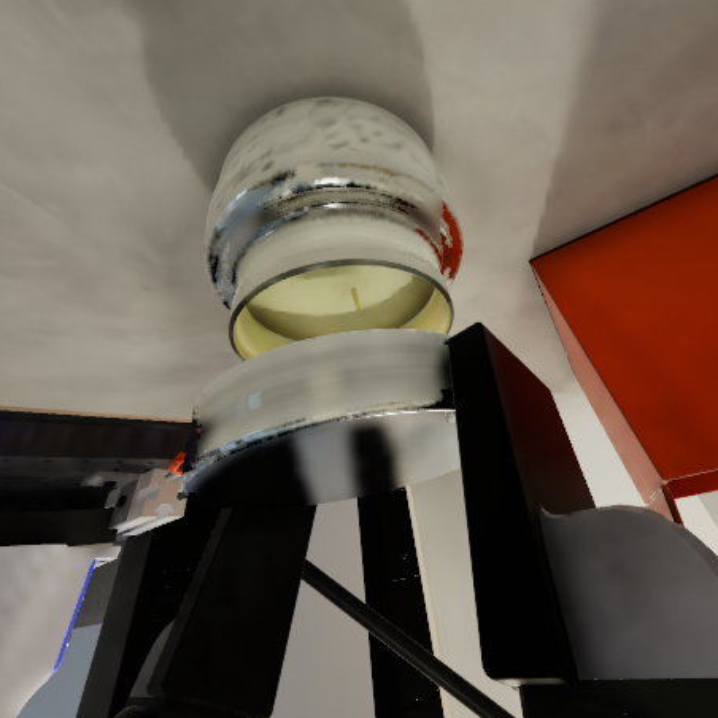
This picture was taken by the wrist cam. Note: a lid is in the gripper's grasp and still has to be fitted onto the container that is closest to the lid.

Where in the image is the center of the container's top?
(347, 338)

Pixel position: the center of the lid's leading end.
(351, 405)

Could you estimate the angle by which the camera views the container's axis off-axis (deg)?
59°

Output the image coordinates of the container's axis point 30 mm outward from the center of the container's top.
(358, 463)

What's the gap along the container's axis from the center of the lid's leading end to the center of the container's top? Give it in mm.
18.9 mm

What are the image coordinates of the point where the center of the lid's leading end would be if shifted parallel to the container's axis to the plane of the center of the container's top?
(345, 333)

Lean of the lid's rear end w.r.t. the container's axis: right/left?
Right

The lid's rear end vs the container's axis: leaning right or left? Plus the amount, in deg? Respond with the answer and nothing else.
Right, 2°
